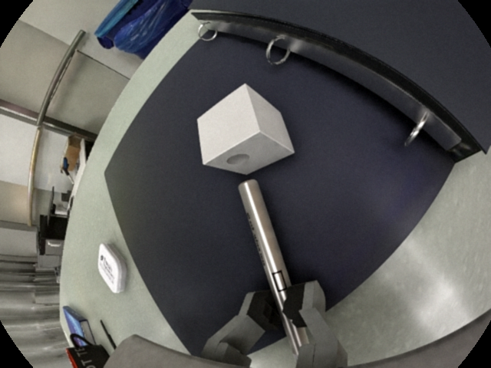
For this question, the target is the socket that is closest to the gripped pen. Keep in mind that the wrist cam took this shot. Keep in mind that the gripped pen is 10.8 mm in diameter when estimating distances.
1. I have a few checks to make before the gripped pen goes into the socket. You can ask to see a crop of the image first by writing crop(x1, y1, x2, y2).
crop(180, 120, 300, 240)
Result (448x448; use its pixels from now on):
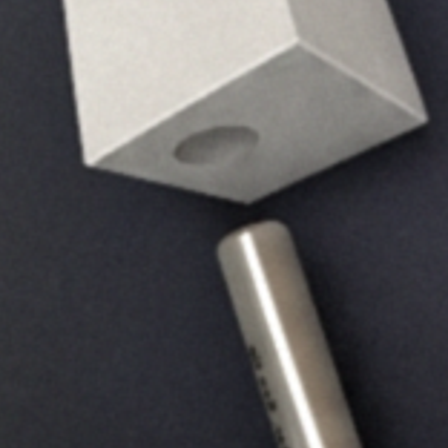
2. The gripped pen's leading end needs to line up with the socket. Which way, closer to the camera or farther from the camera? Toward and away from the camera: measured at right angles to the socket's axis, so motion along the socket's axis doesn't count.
closer
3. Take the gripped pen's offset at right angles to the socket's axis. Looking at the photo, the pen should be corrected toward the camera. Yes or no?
Yes
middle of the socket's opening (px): [216, 146]
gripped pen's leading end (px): [250, 234]
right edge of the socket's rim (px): [259, 136]
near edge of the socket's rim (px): [212, 127]
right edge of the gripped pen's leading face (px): [286, 223]
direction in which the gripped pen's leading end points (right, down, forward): [-0.30, -0.91, 0.28]
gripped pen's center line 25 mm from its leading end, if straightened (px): [289, 404]
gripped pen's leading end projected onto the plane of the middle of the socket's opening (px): [232, 154]
